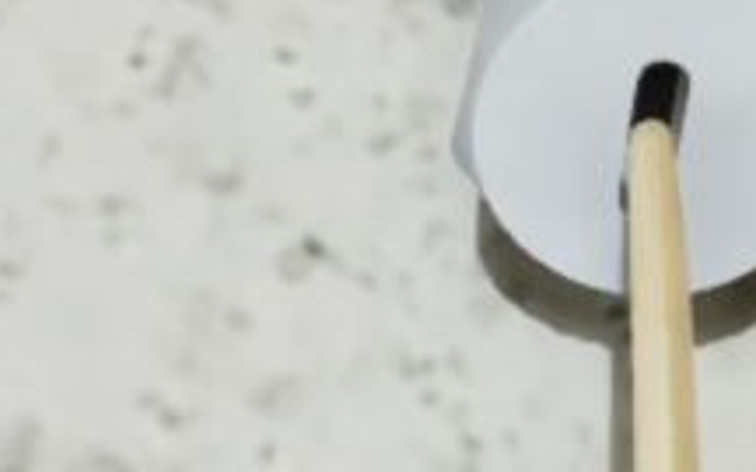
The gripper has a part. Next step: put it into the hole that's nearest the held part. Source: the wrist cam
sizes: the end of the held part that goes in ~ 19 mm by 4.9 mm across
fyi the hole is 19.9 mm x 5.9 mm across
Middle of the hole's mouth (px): (653, 141)
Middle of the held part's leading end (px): (657, 175)
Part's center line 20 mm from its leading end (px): (657, 269)
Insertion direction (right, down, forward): [0.02, -0.57, 0.82]
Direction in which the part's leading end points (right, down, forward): [0.02, -0.58, 0.82]
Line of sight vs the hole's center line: 28°
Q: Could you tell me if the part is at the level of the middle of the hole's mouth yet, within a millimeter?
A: No
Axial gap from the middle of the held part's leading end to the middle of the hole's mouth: 2.9 mm
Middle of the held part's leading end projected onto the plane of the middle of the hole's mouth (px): (657, 162)
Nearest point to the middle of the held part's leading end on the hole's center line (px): (653, 154)
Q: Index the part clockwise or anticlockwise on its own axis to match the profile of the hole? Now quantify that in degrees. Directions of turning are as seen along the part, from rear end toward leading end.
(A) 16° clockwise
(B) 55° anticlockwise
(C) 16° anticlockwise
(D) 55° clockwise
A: A
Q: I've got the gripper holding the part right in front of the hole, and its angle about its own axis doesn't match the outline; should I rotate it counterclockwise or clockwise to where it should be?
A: Rotate it 16° clockwise.
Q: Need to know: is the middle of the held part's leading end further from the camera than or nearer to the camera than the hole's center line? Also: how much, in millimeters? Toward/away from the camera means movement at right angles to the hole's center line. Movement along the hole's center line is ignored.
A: 2.6 mm further
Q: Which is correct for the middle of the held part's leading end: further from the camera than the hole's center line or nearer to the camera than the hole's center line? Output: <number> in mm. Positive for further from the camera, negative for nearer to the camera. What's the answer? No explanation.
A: +2.6
